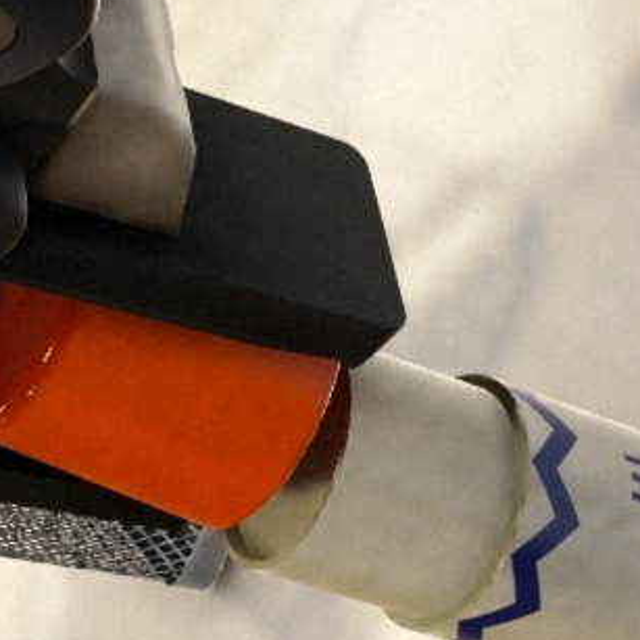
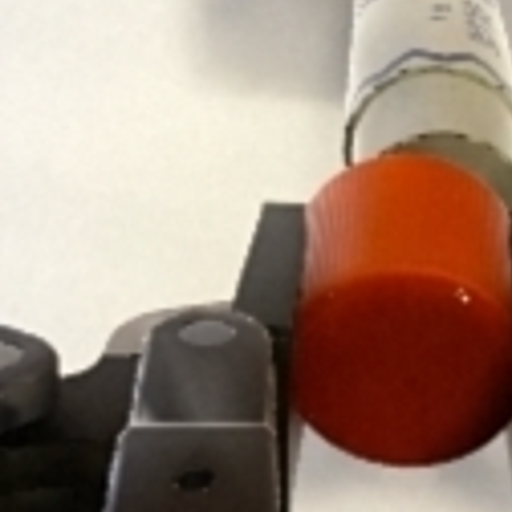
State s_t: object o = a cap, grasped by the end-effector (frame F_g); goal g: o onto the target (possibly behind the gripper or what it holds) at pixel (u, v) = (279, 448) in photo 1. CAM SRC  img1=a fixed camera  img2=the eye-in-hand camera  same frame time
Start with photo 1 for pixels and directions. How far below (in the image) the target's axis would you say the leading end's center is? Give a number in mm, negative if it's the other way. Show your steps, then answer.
Leading end at (262, 391), target at (279, 448)
Gap along the axis ≈ 4.7 mm
Pushed straight on, it lands at (304, 405)
Its miss has a component of 48.6 px up in the image
Scale that way ≈ 10.62 px/mm
Offset = 48.6 / 10.62 = 4.6 mm
Answer: -4.6
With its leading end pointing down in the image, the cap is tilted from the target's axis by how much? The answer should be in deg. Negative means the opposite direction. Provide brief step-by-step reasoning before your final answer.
Leading end at (262, 391)
20 mm back along its center line: (73, 309)
If it were straight, that would be at (70, 327)
The difference has a component of 17.6 px up in the image
At about 11.4 px/mm, that's 17.6 / 11.4 = 1.5 mm
Its rear end leans asin(1.5 / 20) = 4° that way, so its leading end points down in the image
Answer: 4
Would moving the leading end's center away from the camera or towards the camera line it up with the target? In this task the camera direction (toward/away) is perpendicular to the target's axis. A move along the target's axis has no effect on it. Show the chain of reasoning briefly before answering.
Photo 1: leading end at (262, 391), target at (279, 448)
Photo 2: leading end at (405, 247), target at (441, 216)
Let g be the gap along the axis, d the offset away from photo 1's camera, and s the offset downward in photo 1
s ≈ -4.6 mm
In photo 1 it looks 3.1 mm out along the axis: 0.88 g + 0.48 d + 0.01 s = 3.1
In photo 2 it looks -4.8 mm across the axis (right is positive): 0.67 d + 0.74 s = -4.8
Solving: g = 4.7 mm, d = -2.1 mm
Answer: away
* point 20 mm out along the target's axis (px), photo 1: (93, 388)
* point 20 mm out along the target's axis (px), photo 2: (448, 300)
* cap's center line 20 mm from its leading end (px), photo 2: (404, 351)
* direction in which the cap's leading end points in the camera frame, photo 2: [0.10, -0.39, 0.92]
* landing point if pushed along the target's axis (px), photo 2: (405, 229)
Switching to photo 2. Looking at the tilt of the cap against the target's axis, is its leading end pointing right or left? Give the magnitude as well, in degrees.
right, 1°
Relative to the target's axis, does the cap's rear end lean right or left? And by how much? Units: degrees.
left, 1°
